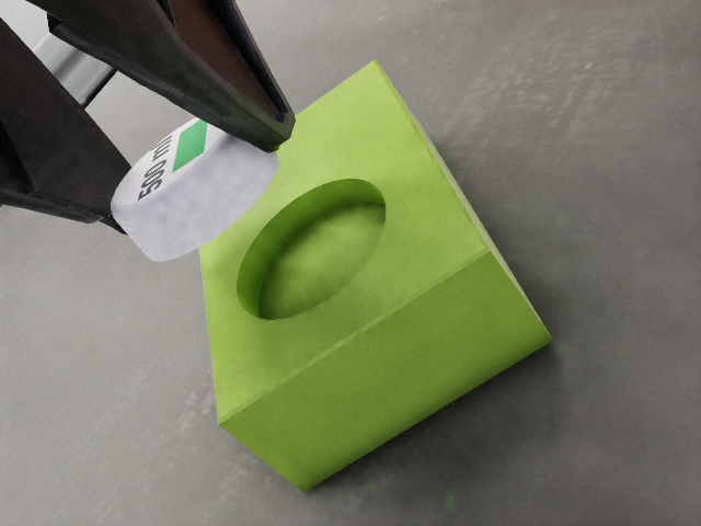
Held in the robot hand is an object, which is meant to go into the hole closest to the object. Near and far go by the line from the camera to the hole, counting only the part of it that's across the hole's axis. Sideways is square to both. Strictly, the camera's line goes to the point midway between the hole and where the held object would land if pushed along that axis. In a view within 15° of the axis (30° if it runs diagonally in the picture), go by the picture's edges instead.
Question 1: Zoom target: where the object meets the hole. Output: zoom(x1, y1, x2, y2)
zoom(130, 0, 490, 360)
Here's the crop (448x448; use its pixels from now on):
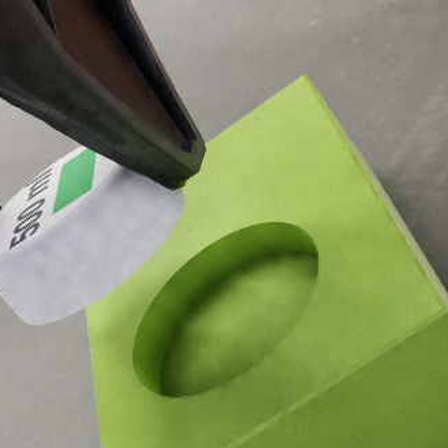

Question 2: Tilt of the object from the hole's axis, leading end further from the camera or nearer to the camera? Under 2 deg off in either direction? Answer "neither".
nearer

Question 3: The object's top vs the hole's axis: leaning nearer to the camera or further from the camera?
further

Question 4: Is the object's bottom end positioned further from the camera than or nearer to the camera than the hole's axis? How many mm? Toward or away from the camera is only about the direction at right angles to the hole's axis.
11.6 mm further

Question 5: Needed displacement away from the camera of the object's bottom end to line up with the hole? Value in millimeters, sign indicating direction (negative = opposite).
-11.6

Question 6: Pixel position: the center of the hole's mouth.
[222, 305]

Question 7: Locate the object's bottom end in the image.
[101, 252]

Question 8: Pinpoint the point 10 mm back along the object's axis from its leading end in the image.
[61, 204]

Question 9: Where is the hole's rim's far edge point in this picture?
[182, 265]

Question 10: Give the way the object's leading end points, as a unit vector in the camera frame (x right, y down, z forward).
[0.54, 0.70, 0.47]

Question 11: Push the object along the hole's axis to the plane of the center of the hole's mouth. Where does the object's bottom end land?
[159, 312]
